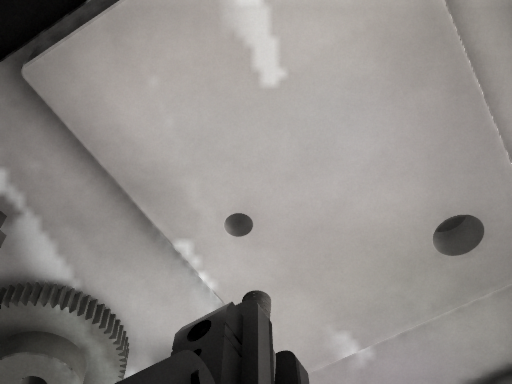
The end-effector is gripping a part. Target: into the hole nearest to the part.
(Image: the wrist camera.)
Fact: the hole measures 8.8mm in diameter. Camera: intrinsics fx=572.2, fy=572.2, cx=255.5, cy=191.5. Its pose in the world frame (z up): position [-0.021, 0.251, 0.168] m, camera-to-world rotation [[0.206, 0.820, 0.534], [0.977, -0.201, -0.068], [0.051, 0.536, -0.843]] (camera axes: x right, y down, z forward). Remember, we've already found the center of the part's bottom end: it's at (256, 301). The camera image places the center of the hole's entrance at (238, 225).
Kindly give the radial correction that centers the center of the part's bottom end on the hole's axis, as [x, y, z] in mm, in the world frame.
[-5.8, -3.2, 0.0]
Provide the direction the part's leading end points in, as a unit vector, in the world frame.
[0.07, 0.12, -0.99]
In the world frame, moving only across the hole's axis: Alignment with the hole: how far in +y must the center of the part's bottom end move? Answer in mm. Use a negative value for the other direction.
-3.2
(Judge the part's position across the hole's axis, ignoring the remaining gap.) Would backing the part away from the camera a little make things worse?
Yes
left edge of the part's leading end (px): (242, 301)
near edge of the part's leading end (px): (256, 289)
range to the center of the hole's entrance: 18.3 cm
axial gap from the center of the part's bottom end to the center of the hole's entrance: 29.7 mm
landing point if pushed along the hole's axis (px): (252, 237)
